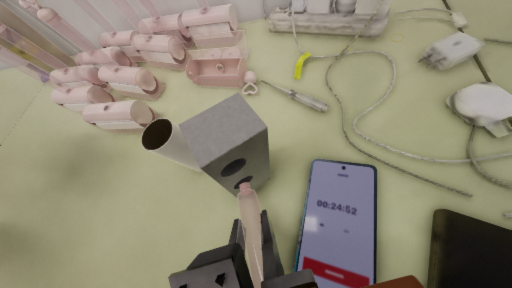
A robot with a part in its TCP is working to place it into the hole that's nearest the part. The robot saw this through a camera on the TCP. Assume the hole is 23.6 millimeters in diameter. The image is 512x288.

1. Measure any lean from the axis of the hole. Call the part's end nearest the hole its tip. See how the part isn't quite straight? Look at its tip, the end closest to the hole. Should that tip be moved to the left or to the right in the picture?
Left
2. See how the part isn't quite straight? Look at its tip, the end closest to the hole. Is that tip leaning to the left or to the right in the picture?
Right
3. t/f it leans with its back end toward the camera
true
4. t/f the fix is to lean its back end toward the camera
false
